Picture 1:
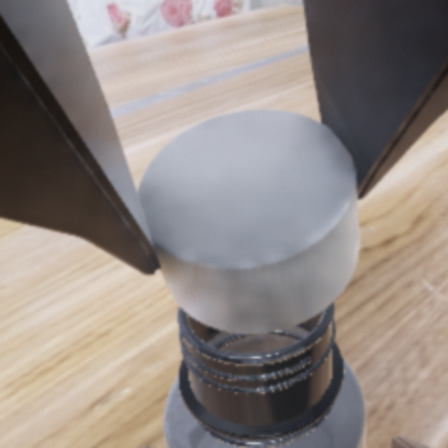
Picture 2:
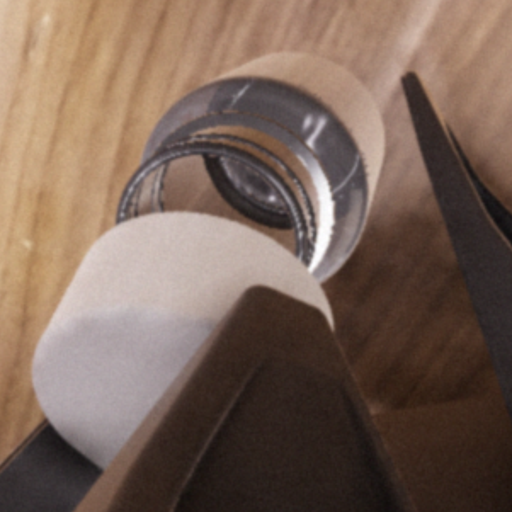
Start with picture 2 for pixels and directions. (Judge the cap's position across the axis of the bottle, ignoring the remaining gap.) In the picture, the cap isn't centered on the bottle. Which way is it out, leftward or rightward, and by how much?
Rightward, 4.5 mm
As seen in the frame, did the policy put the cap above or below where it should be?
Below
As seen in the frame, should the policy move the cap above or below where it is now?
Above
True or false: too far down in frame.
True
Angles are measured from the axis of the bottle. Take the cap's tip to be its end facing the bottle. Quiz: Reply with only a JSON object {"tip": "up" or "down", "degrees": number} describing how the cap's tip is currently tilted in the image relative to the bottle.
{"tip": "up", "degrees": 18}
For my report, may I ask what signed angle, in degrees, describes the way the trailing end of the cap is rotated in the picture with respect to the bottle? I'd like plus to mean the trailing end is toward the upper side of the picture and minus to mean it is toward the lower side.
-18°
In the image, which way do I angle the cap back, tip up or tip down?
Tip down
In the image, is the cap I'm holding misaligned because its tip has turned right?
No
